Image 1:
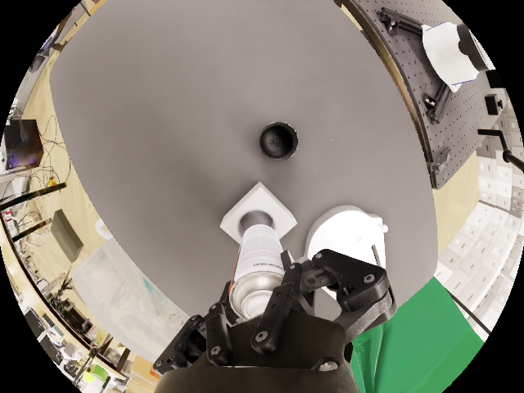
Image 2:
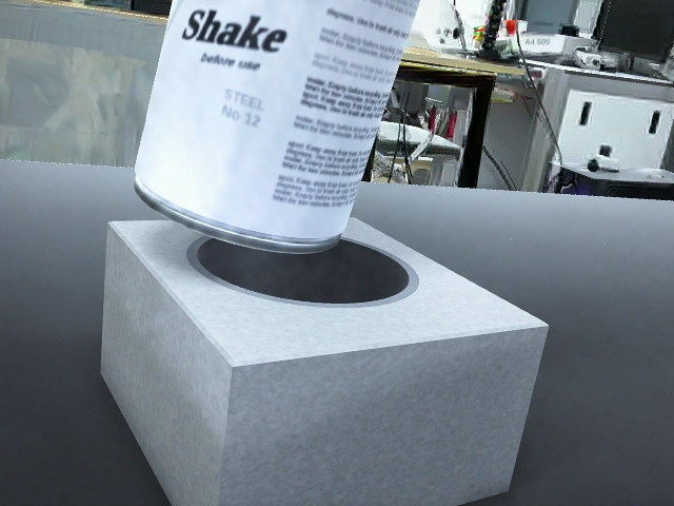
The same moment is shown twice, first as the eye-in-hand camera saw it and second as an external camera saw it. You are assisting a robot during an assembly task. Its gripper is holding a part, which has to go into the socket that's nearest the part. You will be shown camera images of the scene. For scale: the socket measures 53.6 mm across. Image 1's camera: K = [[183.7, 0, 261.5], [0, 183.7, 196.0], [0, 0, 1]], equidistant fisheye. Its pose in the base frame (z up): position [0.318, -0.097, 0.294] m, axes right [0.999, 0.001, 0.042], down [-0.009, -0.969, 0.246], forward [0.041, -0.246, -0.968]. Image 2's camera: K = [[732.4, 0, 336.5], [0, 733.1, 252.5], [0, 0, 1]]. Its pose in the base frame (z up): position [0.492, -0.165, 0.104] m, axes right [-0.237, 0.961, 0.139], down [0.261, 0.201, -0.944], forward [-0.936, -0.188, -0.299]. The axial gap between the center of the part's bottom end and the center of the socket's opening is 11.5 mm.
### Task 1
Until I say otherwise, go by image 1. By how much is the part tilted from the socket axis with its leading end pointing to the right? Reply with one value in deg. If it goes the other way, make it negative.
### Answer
1

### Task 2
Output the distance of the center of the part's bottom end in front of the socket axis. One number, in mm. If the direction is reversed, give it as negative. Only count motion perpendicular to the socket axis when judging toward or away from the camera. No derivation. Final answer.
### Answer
-17.2

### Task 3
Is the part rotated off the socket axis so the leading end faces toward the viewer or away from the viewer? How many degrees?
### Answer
9° away

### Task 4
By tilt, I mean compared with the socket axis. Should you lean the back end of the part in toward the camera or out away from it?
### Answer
away

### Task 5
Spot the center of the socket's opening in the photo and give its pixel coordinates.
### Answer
[256, 227]

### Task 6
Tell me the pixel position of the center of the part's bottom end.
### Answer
[260, 241]

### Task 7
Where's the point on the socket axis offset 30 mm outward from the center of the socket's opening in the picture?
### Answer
[257, 236]

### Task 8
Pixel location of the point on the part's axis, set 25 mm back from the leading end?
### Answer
[260, 247]

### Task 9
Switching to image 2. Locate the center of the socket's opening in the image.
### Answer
[304, 262]

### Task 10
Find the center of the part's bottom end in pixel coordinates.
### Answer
[239, 209]

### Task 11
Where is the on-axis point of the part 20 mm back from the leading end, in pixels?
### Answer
[260, 132]

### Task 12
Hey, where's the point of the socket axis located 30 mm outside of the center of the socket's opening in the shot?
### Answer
[320, 145]

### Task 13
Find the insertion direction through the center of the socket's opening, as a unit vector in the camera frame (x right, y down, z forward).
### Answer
[-0.14, 0.94, 0.30]

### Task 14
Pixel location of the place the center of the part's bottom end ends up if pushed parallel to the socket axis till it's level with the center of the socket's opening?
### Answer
[234, 253]

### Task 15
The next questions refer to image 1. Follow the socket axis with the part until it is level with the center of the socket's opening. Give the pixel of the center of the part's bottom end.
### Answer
[259, 237]
